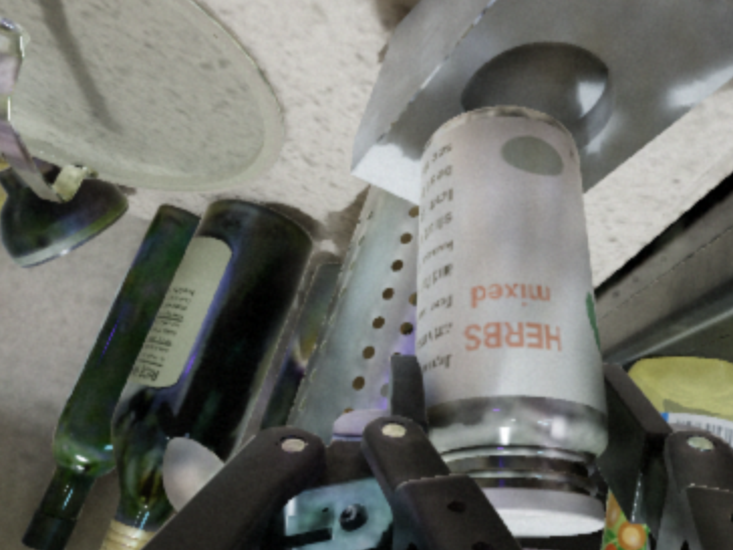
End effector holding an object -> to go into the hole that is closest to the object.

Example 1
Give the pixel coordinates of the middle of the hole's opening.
[535, 109]
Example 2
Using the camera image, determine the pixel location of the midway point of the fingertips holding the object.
[499, 389]
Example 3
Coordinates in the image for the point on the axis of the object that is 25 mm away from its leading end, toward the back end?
[500, 223]
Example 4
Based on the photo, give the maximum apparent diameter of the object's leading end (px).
148
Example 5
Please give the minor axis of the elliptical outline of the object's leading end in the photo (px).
91
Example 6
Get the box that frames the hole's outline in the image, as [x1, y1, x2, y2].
[458, 41, 615, 164]
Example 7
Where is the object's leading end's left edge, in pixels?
[426, 160]
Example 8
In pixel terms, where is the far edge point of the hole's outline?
[540, 164]
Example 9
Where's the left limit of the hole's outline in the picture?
[459, 121]
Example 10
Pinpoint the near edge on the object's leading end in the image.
[489, 103]
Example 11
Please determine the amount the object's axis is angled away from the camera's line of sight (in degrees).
52.0
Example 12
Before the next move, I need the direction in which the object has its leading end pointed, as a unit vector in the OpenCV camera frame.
[0.05, -0.88, 0.47]
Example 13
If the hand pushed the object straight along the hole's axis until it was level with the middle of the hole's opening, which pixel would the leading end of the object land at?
[494, 121]
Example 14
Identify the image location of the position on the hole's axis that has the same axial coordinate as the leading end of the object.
[540, 139]
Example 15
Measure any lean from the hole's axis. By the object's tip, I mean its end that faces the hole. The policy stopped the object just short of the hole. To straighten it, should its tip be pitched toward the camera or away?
Its tip should be pitched away from the camera.
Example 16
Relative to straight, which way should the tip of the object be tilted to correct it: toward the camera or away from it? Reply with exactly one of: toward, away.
away
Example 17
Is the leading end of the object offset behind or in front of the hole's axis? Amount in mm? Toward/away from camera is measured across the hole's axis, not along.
3 mm behind
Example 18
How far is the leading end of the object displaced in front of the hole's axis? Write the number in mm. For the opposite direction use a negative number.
-3
